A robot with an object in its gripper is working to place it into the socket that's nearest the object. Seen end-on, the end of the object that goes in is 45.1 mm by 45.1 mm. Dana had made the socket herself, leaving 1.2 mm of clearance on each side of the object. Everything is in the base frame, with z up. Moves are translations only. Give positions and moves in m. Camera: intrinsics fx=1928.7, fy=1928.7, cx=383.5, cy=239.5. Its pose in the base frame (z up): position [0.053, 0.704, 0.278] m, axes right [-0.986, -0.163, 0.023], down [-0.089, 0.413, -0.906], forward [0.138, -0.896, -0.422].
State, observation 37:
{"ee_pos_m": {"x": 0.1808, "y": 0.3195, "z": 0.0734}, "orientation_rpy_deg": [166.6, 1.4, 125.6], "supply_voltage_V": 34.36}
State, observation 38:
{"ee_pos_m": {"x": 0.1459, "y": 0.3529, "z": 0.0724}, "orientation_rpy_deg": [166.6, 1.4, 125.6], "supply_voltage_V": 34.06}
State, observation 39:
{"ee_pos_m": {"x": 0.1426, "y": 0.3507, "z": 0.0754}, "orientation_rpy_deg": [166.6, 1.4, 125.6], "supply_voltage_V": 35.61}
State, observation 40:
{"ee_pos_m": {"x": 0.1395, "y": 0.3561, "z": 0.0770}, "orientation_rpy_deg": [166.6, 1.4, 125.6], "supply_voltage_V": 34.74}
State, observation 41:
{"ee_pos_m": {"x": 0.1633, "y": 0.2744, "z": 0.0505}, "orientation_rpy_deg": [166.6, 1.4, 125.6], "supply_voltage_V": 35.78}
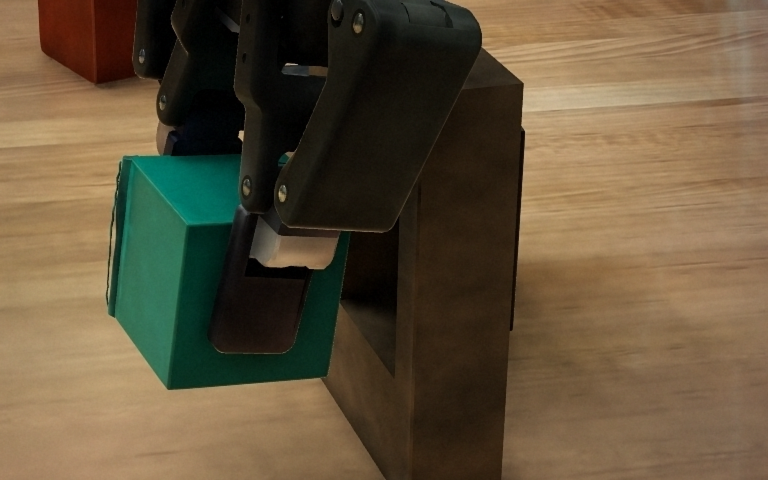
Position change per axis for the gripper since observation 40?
{"x": 0.0238, "y": -0.0817, "z": -0.0265}
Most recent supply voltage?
35.78 V
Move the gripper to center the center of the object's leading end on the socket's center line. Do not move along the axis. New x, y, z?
{"x": 0.1640, "y": 0.2731, "z": 0.0483}
